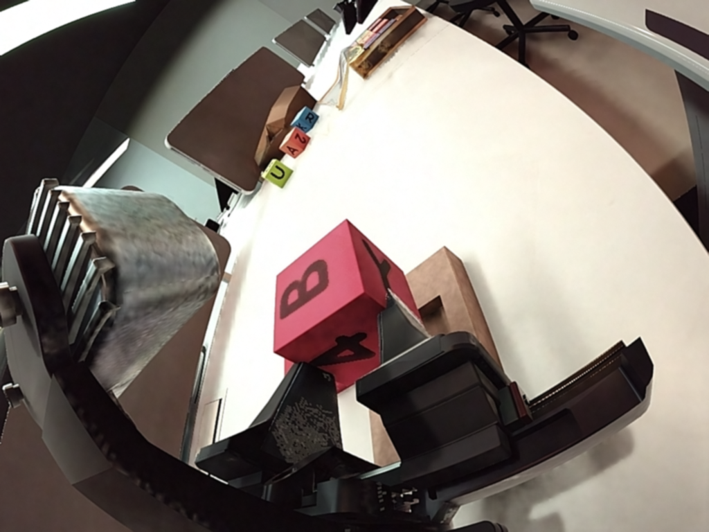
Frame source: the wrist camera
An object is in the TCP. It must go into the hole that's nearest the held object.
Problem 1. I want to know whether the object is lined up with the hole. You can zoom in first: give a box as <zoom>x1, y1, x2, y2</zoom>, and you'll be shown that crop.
<zoom>200, 210, 500, 510</zoom>
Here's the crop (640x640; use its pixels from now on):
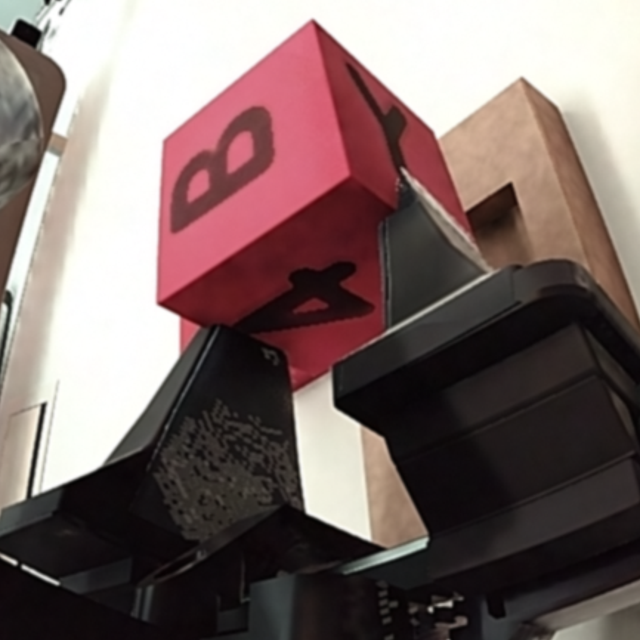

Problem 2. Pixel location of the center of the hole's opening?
(456, 304)

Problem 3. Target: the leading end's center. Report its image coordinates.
(377, 251)

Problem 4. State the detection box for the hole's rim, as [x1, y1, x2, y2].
[376, 180, 562, 426]

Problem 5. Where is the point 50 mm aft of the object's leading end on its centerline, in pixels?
(235, 153)

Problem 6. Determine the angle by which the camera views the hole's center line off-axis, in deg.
43 degrees

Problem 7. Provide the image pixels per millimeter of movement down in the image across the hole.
3.5

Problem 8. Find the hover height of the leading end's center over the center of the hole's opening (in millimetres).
35 mm

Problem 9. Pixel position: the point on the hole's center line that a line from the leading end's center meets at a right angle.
(369, 267)

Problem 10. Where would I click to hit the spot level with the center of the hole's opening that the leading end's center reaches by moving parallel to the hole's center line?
(463, 290)

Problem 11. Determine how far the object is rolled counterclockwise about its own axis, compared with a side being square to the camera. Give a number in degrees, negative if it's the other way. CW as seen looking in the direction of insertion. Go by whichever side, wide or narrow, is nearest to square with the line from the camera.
-33

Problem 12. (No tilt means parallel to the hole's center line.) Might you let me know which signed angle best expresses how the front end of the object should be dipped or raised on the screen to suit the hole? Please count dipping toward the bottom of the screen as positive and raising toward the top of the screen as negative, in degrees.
-6°

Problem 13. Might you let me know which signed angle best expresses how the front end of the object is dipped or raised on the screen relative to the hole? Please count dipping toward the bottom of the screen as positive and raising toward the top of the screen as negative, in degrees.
+6°

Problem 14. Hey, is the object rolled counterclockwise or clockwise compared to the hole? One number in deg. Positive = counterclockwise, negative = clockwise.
6

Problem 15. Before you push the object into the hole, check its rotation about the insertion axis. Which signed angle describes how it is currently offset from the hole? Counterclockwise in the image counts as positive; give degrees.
+6°

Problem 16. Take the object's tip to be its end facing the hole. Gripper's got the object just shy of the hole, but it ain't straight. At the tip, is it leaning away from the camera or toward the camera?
Away

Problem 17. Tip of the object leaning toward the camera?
No
